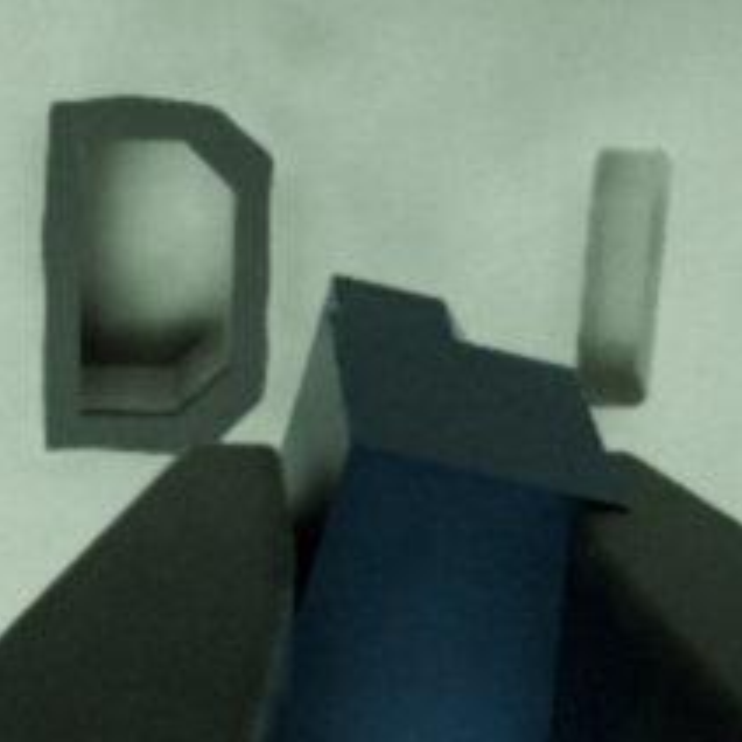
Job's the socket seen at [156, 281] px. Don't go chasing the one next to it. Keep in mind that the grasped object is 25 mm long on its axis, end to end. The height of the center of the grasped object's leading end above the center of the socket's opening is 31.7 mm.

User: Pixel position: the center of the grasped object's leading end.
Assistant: [370, 451]
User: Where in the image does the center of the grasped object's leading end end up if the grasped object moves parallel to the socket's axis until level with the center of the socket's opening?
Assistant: [323, 251]
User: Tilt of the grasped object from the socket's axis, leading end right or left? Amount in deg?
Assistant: 1° right
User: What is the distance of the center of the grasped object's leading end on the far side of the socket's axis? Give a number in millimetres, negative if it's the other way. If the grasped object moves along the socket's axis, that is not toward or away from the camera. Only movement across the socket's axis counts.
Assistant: -0.5
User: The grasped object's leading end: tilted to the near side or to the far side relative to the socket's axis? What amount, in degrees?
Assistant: 0°
